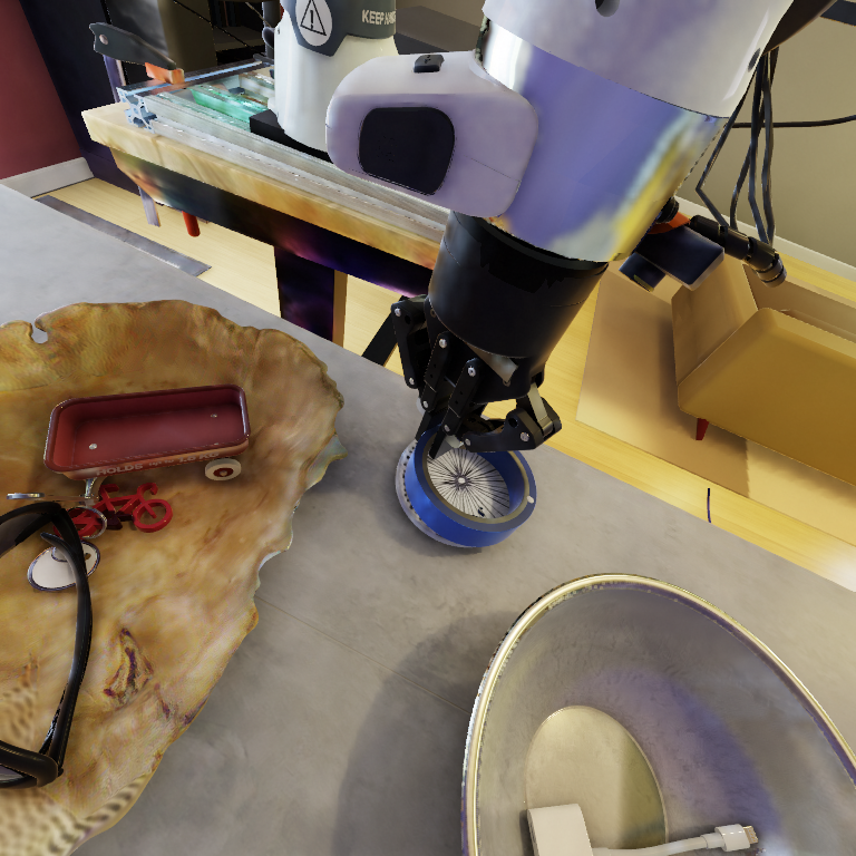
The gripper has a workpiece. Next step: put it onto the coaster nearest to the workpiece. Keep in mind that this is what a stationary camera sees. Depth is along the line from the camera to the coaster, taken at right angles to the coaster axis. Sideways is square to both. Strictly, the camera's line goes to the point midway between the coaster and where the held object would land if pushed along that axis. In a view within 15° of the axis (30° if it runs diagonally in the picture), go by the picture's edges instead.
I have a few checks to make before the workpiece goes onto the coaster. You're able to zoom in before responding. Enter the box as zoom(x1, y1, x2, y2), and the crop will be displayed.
zoom(310, 380, 590, 660)
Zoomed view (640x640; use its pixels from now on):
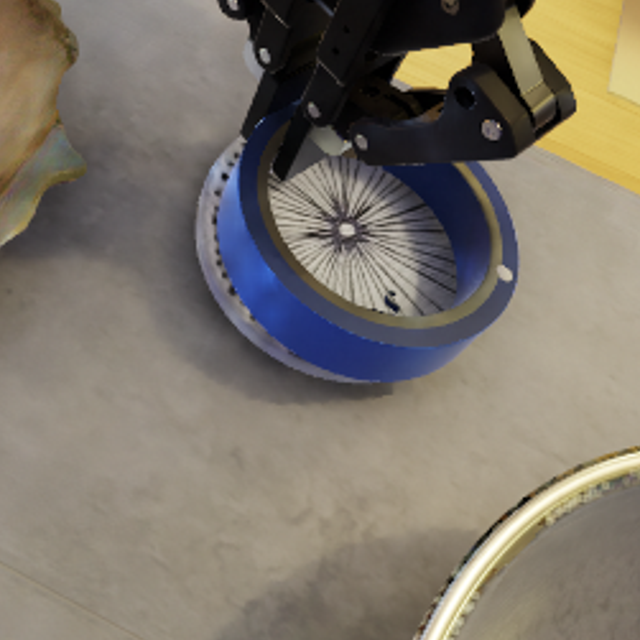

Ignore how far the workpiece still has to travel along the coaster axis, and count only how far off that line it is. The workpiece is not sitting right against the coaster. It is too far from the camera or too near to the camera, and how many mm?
Too near to the camera, by 10 mm.

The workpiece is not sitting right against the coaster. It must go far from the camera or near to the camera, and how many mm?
Far from the camera, by 10 mm.

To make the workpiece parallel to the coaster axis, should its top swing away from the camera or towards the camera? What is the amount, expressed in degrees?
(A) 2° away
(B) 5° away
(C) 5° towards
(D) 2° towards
C

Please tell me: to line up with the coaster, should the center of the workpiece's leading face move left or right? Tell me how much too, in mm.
5 mm left

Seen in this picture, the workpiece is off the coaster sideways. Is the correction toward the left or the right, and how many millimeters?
Toward the left, 5 mm

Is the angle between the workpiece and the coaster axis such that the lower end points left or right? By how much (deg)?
3° left

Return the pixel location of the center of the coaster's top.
(345, 230)

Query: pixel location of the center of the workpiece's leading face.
(354, 246)

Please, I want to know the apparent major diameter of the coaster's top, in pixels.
302

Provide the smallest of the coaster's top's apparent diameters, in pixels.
247

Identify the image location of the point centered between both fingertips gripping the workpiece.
(283, 145)

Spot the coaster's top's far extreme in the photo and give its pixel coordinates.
(403, 134)

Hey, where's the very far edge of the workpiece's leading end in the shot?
(404, 159)

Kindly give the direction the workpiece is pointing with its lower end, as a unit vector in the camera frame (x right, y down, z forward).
[-0.30, 0.62, 0.72]

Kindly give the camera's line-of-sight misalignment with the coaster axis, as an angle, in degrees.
34

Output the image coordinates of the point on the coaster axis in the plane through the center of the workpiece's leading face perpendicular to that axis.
(353, 217)

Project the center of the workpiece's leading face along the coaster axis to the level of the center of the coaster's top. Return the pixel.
(346, 259)

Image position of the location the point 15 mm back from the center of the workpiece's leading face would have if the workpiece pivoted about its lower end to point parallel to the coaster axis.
(368, 224)
